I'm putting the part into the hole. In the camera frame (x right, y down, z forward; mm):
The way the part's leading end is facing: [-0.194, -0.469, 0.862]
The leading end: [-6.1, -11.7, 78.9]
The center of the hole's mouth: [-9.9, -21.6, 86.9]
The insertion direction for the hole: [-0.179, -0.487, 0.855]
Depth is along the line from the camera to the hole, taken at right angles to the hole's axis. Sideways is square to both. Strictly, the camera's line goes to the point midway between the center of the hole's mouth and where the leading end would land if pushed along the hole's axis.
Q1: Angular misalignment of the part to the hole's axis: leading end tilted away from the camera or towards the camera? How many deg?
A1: away, 1°
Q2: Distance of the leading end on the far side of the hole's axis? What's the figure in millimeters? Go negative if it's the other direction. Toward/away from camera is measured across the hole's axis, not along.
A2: 5
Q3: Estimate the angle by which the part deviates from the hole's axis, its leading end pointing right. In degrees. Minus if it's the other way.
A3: -1
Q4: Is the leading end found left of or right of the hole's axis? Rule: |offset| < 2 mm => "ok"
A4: ok
